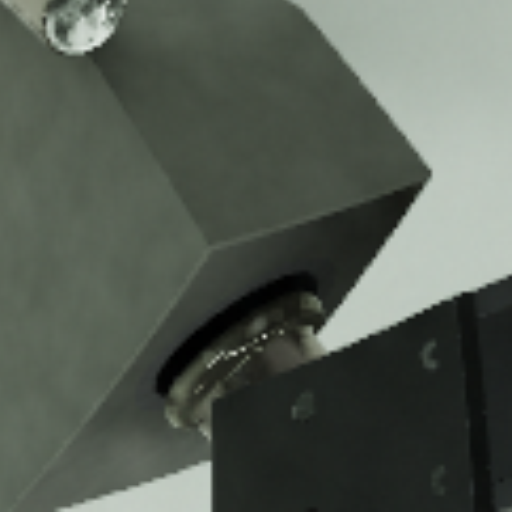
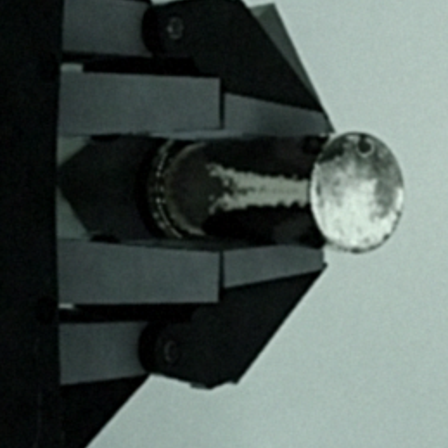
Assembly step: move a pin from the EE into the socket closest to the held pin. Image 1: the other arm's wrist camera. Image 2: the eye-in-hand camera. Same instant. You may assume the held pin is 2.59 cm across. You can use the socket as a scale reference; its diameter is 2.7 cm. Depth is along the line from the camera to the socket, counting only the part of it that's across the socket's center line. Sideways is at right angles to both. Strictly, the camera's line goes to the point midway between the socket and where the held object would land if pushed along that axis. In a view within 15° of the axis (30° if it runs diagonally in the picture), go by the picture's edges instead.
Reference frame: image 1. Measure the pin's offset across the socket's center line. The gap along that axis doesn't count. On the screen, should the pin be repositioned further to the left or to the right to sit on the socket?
It should be repositioned further to the right.
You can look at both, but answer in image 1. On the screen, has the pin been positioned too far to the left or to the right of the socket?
It has been positioned too far to the left.
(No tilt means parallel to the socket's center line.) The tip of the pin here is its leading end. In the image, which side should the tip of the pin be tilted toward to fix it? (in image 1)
Right
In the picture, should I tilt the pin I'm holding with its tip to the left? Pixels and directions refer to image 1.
No
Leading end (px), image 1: x=237, y=351
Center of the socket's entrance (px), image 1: x=238, y=338
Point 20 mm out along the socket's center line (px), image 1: x=297, y=445
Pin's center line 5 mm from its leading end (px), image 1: x=254, y=376
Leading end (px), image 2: x=194, y=188
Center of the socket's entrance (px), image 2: x=187, y=189
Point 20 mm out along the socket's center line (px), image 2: x=231, y=196
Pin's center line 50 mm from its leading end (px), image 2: x=311, y=191
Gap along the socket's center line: 1.6 mm
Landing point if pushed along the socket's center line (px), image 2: x=191, y=187
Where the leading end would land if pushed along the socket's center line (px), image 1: x=232, y=342
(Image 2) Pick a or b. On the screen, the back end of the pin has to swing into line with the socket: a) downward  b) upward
a
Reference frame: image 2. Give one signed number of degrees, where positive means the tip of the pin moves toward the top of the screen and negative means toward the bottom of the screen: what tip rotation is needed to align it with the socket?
3
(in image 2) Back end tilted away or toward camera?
toward
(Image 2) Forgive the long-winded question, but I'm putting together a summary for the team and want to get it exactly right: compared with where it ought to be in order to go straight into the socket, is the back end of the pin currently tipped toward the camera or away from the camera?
Toward
